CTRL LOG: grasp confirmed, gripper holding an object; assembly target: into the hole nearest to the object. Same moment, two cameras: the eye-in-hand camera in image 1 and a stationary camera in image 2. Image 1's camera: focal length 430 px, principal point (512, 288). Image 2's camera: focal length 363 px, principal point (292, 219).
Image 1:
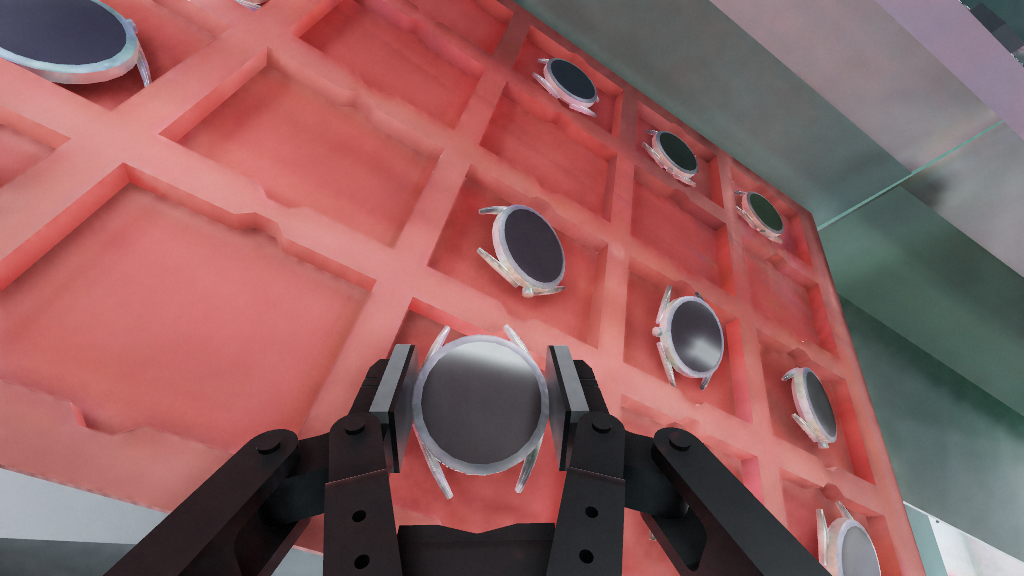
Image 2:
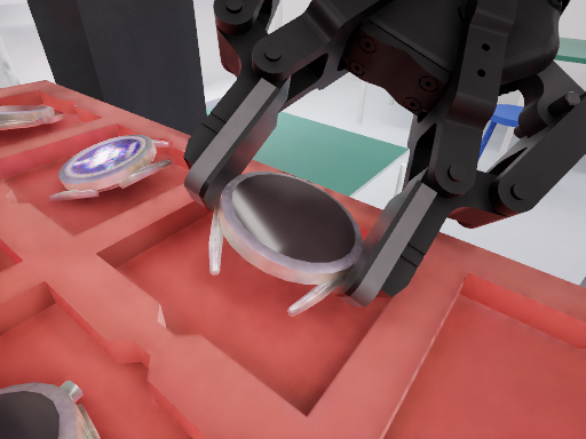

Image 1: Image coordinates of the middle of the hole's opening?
(490, 422)

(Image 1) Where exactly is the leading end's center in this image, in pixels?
(479, 405)

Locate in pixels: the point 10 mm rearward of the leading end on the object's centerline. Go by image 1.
(482, 399)

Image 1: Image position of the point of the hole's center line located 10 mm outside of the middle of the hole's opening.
(501, 416)

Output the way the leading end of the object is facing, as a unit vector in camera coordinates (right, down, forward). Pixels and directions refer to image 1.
[-0.15, 0.42, 0.89]

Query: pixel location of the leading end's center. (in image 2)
(284, 237)

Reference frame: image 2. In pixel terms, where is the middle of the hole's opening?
(261, 253)

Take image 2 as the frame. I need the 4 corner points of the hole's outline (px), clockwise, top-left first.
(81, 260), (246, 172), (429, 248), (295, 435)

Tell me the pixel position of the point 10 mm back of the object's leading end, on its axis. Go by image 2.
(295, 214)

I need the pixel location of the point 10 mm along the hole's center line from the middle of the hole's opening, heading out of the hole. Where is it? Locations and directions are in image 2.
(261, 231)

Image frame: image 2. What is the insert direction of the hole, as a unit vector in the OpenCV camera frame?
[-0.02, 0.81, 0.58]

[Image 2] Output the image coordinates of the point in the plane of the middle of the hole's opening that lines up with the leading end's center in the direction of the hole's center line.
(284, 265)

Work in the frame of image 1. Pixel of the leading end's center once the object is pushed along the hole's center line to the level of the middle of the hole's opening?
(466, 413)

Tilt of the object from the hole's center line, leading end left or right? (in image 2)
left

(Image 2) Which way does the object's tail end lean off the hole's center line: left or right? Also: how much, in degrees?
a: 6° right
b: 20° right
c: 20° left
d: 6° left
b

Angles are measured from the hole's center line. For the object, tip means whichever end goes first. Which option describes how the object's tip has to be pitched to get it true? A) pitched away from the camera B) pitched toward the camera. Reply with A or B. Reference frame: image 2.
B

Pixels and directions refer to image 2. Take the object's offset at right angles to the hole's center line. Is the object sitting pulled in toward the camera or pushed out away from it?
Pulled in toward the camera, 6.4 mm.
